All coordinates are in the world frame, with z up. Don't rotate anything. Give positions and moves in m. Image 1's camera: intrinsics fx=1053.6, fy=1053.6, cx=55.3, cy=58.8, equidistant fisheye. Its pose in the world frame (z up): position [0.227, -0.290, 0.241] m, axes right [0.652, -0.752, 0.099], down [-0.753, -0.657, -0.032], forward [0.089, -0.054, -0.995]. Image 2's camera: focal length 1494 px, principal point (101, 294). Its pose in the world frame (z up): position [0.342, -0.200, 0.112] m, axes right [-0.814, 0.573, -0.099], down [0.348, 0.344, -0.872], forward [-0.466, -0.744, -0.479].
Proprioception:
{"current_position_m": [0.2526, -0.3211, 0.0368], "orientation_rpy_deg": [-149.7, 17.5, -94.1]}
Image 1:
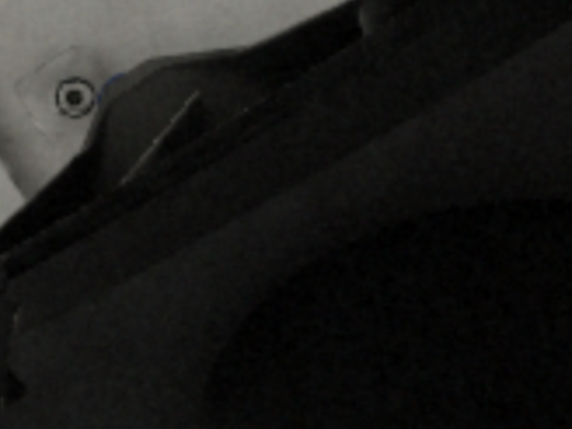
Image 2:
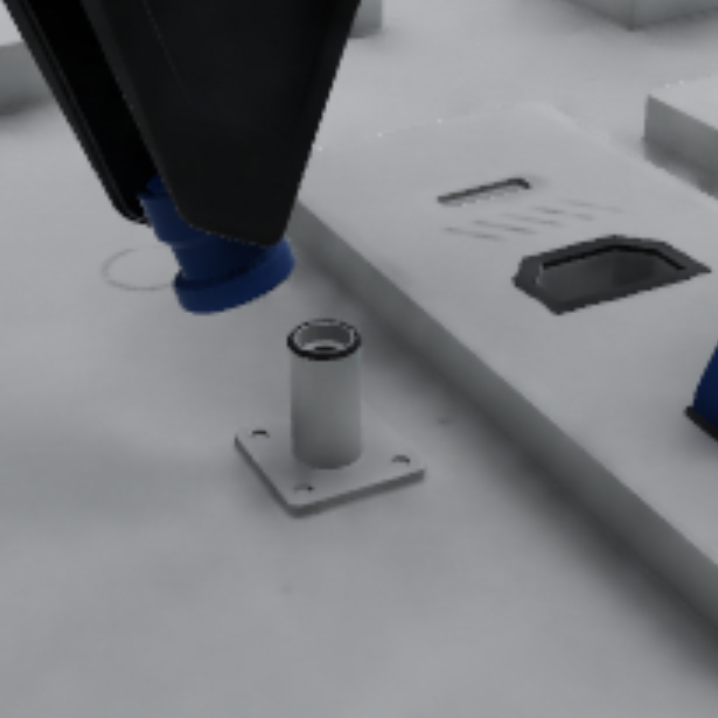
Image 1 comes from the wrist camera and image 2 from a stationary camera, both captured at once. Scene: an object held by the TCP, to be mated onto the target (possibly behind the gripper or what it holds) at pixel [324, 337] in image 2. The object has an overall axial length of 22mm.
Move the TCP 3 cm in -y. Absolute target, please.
[0.2526, -0.3511, 0.0368]
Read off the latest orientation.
[-149.7, 17.5, -94.1]
